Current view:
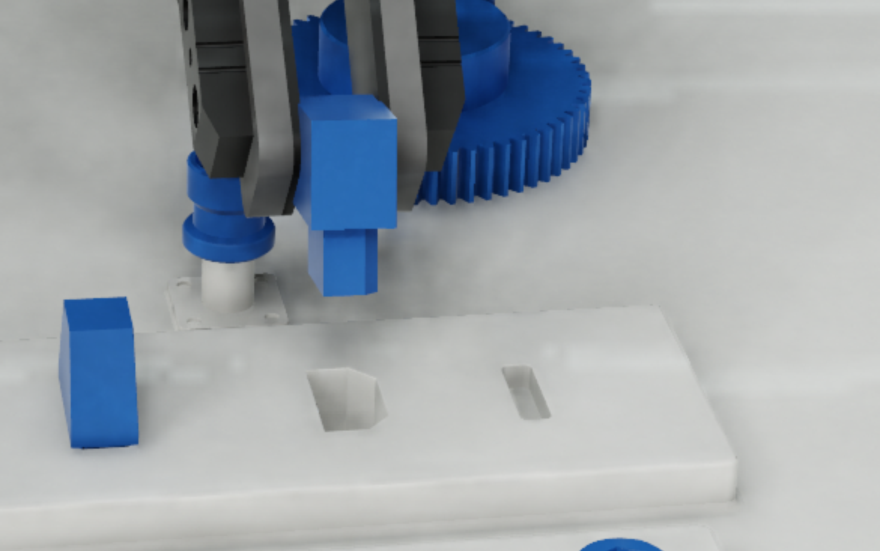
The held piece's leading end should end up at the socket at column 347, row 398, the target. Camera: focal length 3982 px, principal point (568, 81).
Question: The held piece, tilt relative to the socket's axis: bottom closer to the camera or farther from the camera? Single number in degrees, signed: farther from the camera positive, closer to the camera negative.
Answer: -15
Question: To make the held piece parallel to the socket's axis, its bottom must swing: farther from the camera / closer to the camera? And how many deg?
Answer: Farther, 15 deg
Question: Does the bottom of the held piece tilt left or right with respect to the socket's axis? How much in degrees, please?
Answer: Right, 2 deg
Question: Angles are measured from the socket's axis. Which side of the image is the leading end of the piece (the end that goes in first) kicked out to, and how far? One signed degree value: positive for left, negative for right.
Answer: -2°
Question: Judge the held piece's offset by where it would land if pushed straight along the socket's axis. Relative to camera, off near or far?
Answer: Near
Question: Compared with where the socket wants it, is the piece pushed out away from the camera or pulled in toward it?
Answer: Pulled in
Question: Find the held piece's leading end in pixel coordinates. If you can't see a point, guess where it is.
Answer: (343, 283)
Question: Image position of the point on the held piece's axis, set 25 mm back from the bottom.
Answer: (343, 112)
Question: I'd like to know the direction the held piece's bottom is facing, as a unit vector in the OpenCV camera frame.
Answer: [-0.01, 0.99, 0.16]
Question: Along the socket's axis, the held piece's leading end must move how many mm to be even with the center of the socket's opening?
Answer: 24.7 mm
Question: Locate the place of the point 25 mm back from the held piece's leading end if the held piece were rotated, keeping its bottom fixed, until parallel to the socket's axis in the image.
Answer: (348, 127)
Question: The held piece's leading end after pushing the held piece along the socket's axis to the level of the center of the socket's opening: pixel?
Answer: (338, 432)
